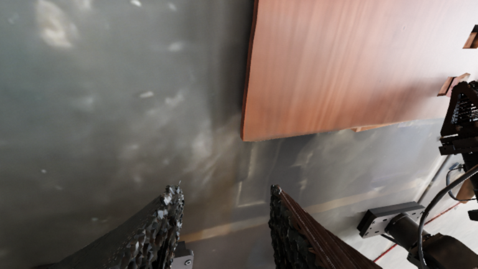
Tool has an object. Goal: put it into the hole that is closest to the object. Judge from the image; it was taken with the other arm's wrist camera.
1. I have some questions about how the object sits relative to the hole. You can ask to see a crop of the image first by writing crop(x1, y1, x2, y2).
crop(378, 30, 478, 130)
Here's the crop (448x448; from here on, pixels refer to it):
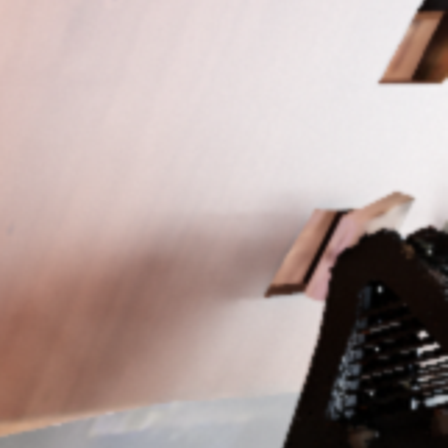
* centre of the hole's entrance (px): [319, 251]
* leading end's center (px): [347, 244]
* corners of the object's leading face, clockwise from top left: [341, 212], [396, 189], [354, 274], [301, 296]
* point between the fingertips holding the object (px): [384, 237]
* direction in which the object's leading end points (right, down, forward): [-0.31, -0.58, 0.75]
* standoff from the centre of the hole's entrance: 6.8 mm
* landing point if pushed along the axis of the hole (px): [325, 239]
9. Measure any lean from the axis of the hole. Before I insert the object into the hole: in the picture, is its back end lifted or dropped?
Dropped
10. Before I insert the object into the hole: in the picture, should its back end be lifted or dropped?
Lifted
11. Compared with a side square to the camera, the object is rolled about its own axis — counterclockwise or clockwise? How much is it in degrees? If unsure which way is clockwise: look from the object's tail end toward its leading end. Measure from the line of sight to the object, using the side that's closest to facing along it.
counterclockwise, 33.4°
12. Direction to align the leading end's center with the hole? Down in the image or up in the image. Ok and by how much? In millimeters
down, 4.4 mm
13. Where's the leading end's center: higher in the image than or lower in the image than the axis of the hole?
higher
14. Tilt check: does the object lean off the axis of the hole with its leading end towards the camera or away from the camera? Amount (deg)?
0.0°
